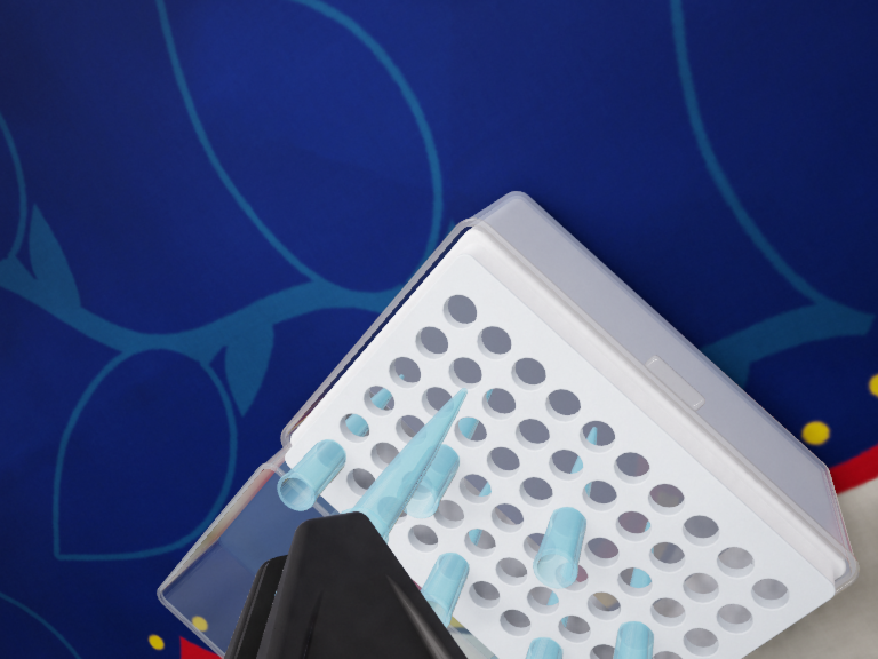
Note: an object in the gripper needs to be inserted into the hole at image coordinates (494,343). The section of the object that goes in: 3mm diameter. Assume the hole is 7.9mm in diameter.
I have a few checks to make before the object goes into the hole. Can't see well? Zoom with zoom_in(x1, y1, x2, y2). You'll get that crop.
zoom_in(380, 300, 570, 490)
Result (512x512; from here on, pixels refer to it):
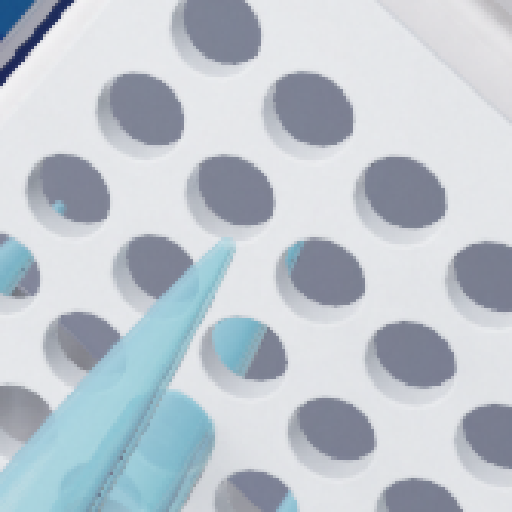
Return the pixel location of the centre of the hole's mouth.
(307, 117)
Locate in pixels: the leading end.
(227, 245)
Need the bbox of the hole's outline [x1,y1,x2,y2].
[262, 73, 353, 162]
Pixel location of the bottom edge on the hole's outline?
(306, 162)
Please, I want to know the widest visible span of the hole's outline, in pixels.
94
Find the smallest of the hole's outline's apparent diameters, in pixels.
85
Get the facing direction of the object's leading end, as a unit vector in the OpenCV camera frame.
[0.33, -0.36, 0.88]
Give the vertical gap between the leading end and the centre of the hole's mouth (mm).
19
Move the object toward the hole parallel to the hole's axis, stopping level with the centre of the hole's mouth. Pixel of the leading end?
(289, 158)
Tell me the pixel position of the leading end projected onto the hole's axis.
(246, 201)
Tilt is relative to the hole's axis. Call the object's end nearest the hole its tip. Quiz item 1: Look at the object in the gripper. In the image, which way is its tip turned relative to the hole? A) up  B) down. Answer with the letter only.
A
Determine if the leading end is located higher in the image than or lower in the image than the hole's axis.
lower
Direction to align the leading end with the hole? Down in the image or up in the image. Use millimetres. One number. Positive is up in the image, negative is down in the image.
4
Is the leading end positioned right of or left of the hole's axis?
left
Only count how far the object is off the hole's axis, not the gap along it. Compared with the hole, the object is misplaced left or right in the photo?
Left
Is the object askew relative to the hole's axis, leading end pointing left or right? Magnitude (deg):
2 degrees right
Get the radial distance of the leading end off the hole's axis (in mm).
4
